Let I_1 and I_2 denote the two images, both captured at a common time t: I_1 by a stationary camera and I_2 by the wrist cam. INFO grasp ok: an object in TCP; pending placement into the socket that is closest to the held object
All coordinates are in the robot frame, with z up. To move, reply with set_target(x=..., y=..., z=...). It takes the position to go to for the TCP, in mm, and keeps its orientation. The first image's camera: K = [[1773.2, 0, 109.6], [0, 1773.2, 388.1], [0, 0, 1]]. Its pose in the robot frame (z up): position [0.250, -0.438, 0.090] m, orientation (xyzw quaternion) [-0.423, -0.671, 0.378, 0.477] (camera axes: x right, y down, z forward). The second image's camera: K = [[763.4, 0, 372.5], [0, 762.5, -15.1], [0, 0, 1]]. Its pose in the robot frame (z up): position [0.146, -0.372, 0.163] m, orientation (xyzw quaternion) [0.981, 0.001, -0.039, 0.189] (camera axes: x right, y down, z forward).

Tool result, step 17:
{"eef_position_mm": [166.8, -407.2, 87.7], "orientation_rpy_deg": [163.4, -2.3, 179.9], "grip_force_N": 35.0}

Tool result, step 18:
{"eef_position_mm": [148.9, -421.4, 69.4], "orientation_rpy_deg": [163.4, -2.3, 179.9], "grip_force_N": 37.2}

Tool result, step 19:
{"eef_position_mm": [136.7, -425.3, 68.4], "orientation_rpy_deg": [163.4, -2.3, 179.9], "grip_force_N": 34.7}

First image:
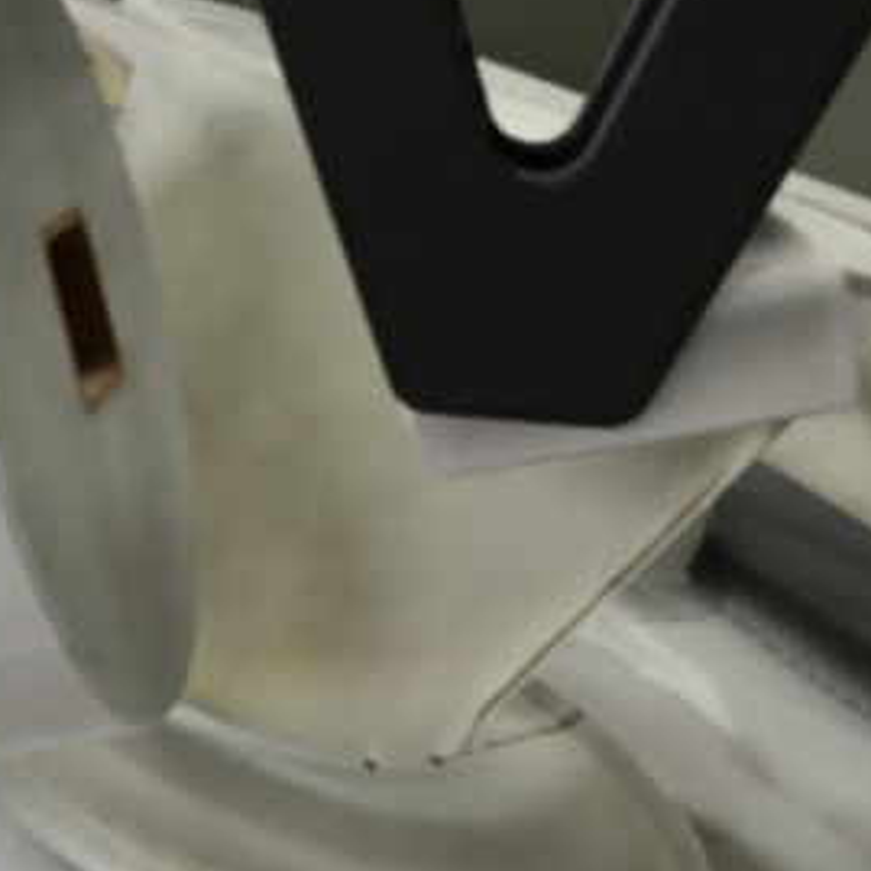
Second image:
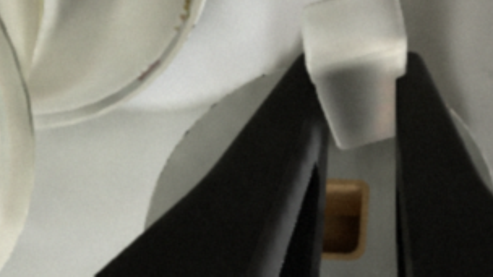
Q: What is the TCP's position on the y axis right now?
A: -425.3 mm

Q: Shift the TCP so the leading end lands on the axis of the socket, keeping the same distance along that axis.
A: set_target(x=129.0, y=-430.2, z=75.7)

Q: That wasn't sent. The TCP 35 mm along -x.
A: set_target(x=101.7, y=-425.3, z=68.4)
